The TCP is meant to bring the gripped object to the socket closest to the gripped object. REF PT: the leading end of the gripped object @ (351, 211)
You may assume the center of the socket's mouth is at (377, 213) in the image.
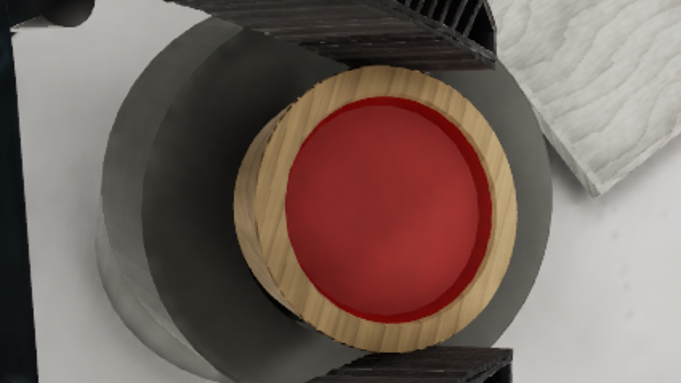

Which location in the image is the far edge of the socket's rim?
(485, 252)
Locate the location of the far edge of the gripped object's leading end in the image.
(448, 247)
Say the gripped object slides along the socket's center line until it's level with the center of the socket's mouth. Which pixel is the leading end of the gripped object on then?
(331, 203)
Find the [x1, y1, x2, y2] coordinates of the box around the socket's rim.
[237, 79, 494, 339]
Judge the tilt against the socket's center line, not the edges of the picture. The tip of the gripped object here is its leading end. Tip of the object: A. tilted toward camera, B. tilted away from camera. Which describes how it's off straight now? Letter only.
A
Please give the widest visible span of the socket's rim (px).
265 px
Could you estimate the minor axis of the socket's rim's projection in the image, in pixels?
252 px
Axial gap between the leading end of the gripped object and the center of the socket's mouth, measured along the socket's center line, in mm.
9.6 mm
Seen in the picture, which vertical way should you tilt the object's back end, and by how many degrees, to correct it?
Down, 10.5°
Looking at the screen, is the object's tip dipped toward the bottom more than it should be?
Yes
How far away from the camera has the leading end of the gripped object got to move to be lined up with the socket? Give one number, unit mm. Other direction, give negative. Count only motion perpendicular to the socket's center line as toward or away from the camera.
9.5
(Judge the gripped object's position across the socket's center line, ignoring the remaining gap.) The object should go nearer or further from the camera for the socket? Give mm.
Further, 9.5 mm.
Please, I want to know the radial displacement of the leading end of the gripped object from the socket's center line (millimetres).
9.6 mm
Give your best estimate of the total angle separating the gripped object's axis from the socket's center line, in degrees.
10.7°
